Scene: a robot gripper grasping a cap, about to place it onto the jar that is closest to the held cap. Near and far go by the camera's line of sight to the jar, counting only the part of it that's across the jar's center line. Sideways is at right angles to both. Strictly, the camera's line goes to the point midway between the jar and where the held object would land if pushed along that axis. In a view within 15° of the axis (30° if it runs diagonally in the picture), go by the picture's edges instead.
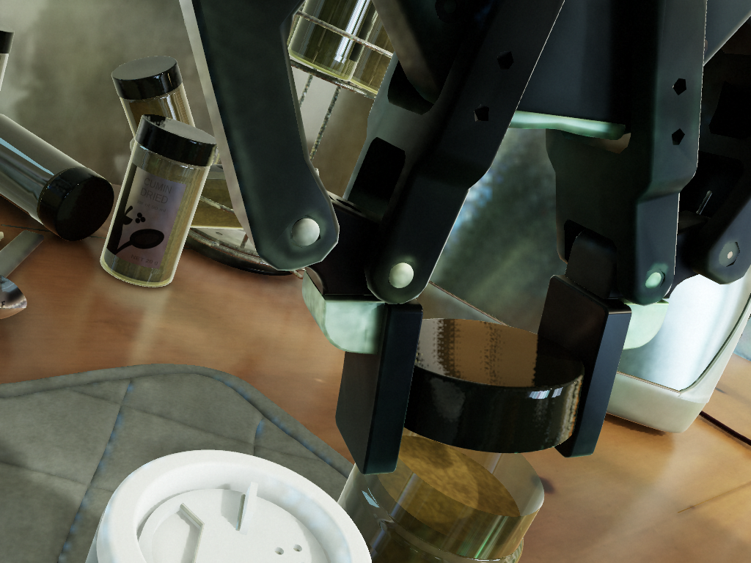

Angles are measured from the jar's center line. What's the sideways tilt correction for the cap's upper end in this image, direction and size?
Right, 17°
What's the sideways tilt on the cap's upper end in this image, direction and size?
Left, 17°
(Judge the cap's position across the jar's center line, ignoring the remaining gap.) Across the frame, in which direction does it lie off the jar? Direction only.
left
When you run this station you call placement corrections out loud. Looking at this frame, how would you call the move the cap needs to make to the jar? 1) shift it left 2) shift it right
2
